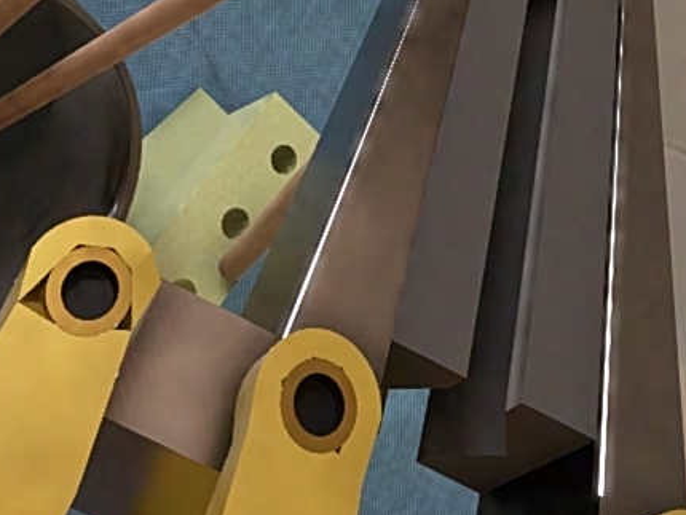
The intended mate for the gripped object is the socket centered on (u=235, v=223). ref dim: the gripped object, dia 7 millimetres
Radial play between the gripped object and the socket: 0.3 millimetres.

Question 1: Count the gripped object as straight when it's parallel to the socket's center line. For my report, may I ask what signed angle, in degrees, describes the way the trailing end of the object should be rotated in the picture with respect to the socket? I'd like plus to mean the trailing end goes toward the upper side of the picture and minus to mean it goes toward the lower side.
-16°
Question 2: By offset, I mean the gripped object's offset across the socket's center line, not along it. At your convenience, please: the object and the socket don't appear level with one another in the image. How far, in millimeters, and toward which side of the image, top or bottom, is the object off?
Toward the bottom, 9.6 mm
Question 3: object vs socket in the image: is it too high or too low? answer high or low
low
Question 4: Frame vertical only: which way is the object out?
Toward the bottom
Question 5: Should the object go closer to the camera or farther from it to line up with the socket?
Farther
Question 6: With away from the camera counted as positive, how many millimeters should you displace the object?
2.6 mm
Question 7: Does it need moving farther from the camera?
Yes.
